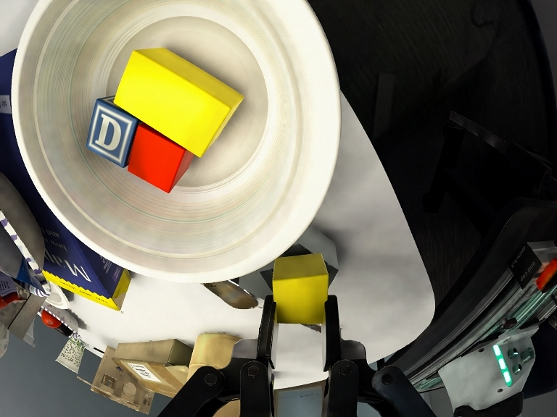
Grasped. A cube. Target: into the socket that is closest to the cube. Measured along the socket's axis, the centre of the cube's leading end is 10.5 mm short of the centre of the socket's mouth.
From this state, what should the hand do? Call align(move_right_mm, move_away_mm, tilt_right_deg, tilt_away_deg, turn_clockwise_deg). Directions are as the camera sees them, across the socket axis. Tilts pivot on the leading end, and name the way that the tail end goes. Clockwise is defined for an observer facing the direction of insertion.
align(-8.2, 18.4, -2, 25, -16)
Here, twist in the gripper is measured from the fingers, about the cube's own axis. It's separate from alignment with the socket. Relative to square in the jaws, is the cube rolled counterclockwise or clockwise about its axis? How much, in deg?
counterclockwise, 1 degree
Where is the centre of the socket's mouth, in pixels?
[285, 280]
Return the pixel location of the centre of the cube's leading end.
[298, 276]
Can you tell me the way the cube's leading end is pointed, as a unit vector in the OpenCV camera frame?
[0.04, -0.20, 0.98]
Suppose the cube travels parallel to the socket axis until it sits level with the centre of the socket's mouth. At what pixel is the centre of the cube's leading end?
[298, 264]
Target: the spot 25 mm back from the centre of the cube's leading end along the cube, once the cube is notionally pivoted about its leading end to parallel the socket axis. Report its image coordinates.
[297, 311]
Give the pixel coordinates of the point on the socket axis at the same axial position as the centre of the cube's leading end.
[285, 292]
